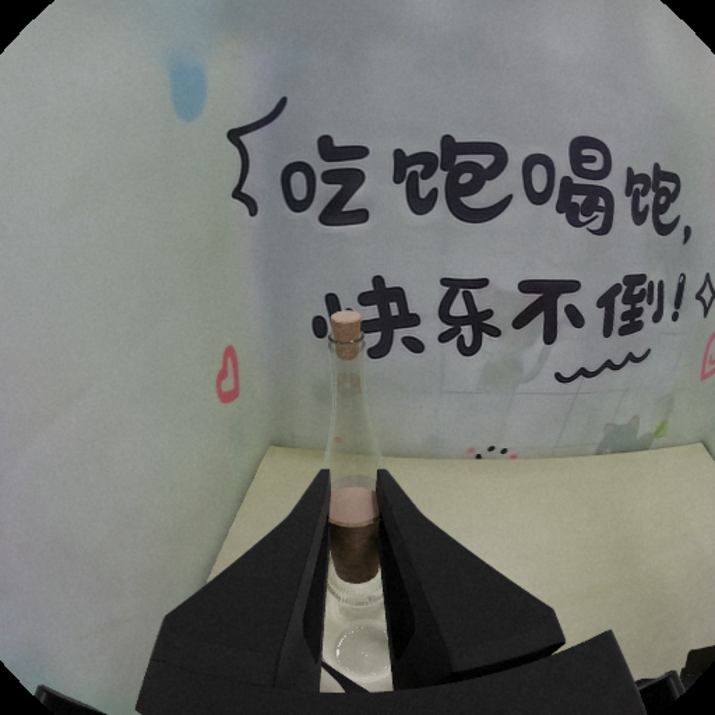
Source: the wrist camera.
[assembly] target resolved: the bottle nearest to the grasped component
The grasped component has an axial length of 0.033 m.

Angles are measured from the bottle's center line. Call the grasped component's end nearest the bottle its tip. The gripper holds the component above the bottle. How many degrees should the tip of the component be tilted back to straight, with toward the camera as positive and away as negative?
-20°
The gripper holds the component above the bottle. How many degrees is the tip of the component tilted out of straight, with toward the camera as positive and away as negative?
+20°
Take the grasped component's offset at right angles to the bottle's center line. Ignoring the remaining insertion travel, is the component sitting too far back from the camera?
No.
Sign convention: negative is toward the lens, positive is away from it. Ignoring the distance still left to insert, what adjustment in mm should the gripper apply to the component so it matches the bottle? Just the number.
4.9
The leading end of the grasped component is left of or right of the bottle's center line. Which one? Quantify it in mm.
Left, 0.7 mm
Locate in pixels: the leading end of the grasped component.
(357, 569)
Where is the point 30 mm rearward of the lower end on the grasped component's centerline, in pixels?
(354, 511)
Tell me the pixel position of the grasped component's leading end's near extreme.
(358, 585)
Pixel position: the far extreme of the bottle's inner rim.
(356, 541)
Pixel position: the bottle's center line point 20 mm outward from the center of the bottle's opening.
(356, 543)
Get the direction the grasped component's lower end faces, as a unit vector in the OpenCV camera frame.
[0.03, 0.98, 0.18]
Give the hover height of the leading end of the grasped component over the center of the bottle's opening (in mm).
5.9 mm
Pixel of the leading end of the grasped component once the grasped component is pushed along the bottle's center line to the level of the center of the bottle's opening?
(357, 574)
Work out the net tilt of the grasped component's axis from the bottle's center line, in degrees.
20°
